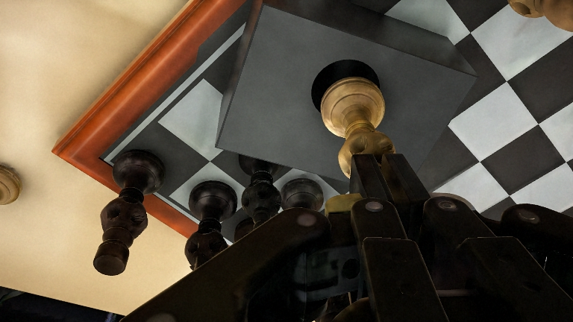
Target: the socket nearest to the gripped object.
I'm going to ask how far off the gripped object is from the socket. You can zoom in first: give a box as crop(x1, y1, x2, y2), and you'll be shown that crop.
crop(230, 0, 420, 190)
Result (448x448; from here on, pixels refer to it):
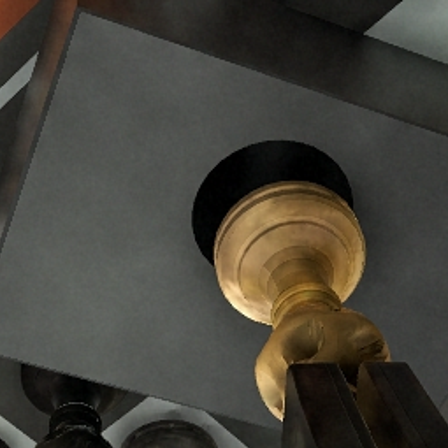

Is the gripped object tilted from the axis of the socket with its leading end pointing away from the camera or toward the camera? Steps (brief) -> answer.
Leading end at (286, 245)
30 mm back along its center line: (311, 328)
If it were straight, that would be at (312, 332)
The difference has a component of 4.5 px toward the camera
At about 4.74 px/mm, that's 4.5 / 4.74 = 0.9 mm
Its rear end leans asin(0.9 / 30) = 2° that way, so its leading end points away from the camera
=> away

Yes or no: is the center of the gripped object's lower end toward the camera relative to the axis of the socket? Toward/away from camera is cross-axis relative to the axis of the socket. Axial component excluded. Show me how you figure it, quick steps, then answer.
Leading end at (286, 245), socket at (272, 215)
Gap along the axis ≈ 0.7 mm
Pushed straight in, it lands at (285, 244)
Its miss has a component of 31.5 px away from the camera
Scale that way ≈ 4.52 px/mm
Offset = 31.5 / 4.52 = 7.0 mm
=> no
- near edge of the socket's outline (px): (251, 144)
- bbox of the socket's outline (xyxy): [191, 140, 352, 284]
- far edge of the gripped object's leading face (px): (303, 305)
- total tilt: 2 deg
